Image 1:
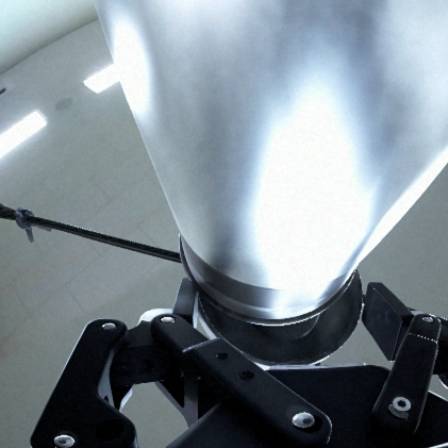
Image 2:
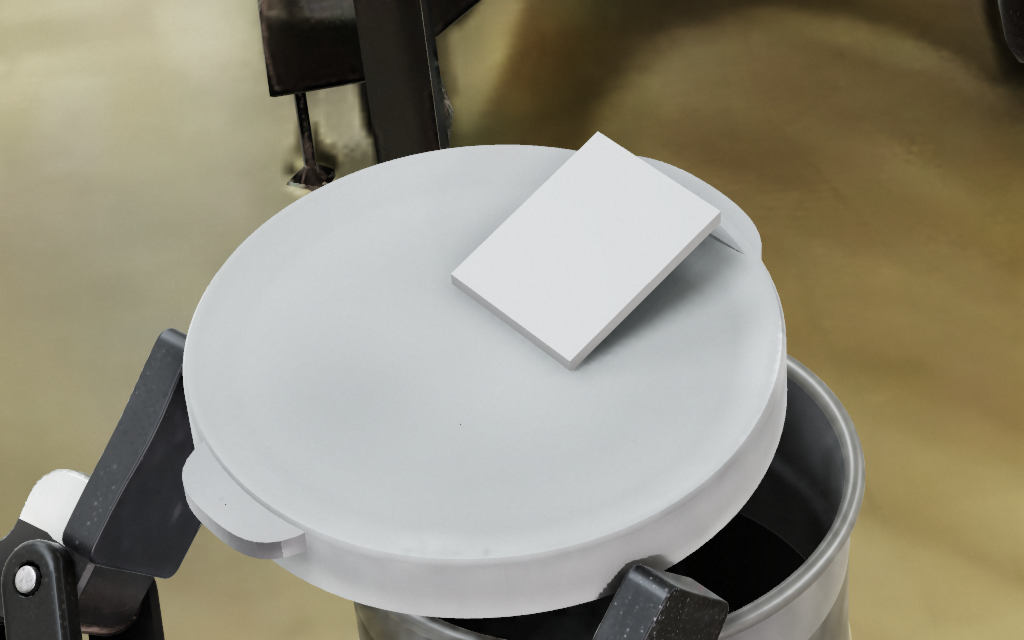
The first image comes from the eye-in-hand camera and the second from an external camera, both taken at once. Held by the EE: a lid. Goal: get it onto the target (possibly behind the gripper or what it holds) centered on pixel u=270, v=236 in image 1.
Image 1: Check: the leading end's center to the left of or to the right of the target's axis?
Right
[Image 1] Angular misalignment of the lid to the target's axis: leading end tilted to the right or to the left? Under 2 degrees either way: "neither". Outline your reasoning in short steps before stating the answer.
Leading end at (282, 279)
10 mm back along its center line: (278, 288)
If it were straight, that would be at (279, 287)
The difference has a component of 1.4 px to the left
At about 1.94 px/mm, that's 1.4 / 1.94 = 0.7 mm
Its tail end leans asin(0.7 / 10) = 4° that way, so its leading end points to the right
So: Right
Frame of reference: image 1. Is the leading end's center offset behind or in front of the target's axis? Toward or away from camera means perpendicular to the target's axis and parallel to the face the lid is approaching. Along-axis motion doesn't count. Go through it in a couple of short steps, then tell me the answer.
Image 1: leading end at (282, 279), target at (270, 236)
Image 2: leading end at (488, 396), target at (591, 465)
Let g be the gap along the axis, d the offset away from image 1's camera, and s the offset to the right in image 1
s ≈ 10.5 mm
In image 1 it looks 19.8 mm out along the axis: 0.5 g - 0.86 d + 0.06 s = 19.8
In image 2 it looks 11.3 mm out along the axis: 0.77 g + 0.58 d + 0.27 s = 11.3
Solving: g = 19.3 mm, d = -11.1 mm
So: In front
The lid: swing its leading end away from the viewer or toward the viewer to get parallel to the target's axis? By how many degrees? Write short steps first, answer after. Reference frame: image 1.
Leading end at (282, 279)
10 mm back along its center line: (278, 288)
If it were straight, that would be at (279, 287)
The difference has a component of 1.8 px toward the viewer
At about 1.8 px/mm, that's 1.8 / 1.8 = 1.0 mm
Its tail end leans asin(1.0 / 10) = 6° that way, so its leading end points away from the viewer
So: 6 degrees toward
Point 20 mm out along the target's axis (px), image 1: (266, 255)
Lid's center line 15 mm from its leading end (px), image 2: (481, 321)
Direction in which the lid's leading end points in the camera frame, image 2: [0.06, 0.73, 0.68]
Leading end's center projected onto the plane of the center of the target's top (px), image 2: (499, 495)
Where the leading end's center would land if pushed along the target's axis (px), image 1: (287, 263)
